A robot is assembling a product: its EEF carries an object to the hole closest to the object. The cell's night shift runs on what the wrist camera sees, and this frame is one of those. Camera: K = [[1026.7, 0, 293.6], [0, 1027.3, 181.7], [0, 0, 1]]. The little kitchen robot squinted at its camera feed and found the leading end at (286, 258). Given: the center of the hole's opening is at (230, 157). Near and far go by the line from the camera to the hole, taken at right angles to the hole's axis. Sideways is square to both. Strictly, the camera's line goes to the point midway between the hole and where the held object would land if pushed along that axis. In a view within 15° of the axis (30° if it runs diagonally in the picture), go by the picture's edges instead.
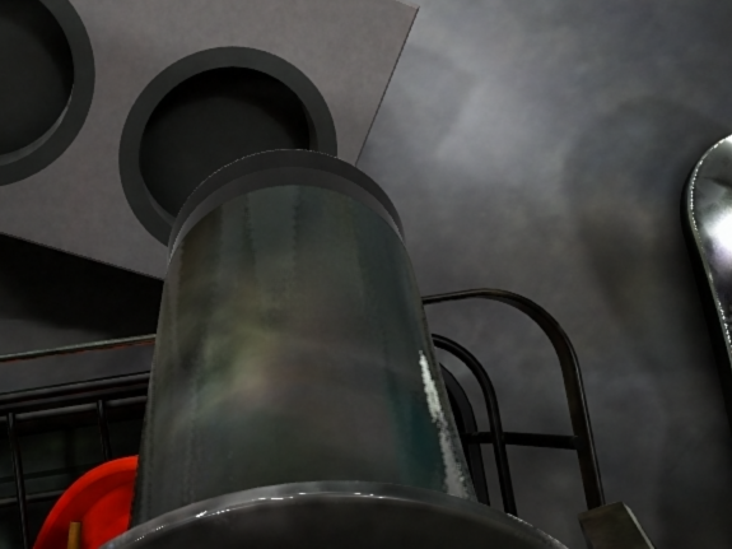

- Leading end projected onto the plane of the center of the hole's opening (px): (237, 164)
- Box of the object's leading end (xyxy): [168, 148, 405, 357]
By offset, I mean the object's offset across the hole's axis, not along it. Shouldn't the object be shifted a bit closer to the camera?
Yes
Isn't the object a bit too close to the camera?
No
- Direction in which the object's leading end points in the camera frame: [-0.04, -0.43, 0.90]
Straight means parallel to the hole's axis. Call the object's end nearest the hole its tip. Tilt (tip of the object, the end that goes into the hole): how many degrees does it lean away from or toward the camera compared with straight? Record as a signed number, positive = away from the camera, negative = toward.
-5°
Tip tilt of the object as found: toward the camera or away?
As found, the tip is tilted 5° toward the camera.
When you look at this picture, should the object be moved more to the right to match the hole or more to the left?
left
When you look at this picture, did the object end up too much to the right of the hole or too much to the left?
right
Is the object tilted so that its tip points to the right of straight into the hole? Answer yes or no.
yes
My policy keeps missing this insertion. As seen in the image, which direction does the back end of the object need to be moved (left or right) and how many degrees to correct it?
Right, 11 degrees
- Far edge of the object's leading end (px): (335, 348)
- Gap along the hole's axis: 83.8 mm
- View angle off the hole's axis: 16 degrees
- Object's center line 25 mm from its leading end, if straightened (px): (308, 299)
